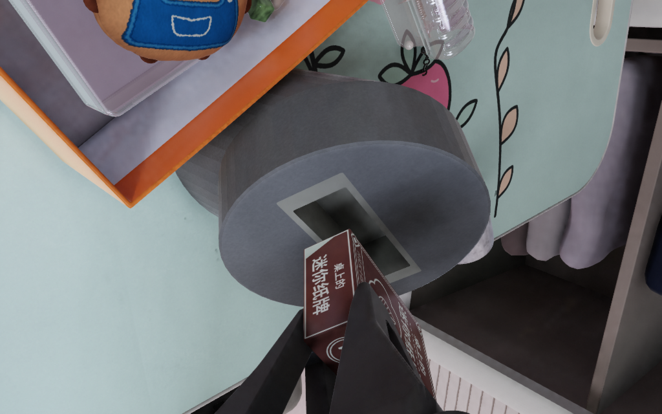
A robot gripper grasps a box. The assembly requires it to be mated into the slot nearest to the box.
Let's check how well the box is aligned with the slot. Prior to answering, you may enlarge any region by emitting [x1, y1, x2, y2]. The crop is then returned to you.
[250, 90, 520, 360]
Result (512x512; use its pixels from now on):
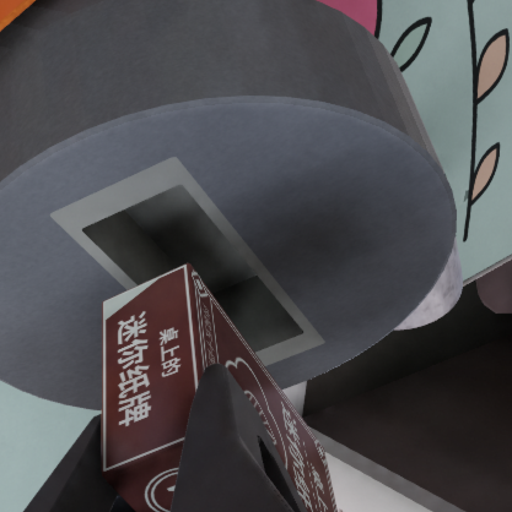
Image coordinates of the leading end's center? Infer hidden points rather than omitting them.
(220, 379)
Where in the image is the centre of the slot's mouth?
(202, 285)
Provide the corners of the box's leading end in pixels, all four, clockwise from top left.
(100, 300), (189, 260), (324, 447), (245, 477)
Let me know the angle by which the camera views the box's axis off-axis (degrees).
46.7 degrees
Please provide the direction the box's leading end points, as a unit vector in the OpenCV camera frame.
[-0.04, -0.61, 0.79]
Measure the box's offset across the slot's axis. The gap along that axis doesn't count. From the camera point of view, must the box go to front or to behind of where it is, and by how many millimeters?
To front, 3 mm
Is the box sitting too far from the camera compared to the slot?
Yes
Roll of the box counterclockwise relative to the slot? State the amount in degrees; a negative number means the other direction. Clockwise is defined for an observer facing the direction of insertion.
+0.5
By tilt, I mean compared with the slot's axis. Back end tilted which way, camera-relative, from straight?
Toward the camera.
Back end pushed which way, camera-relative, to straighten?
Away from the camera.
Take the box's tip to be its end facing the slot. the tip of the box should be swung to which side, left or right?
left
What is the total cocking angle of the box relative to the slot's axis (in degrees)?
14.1 degrees
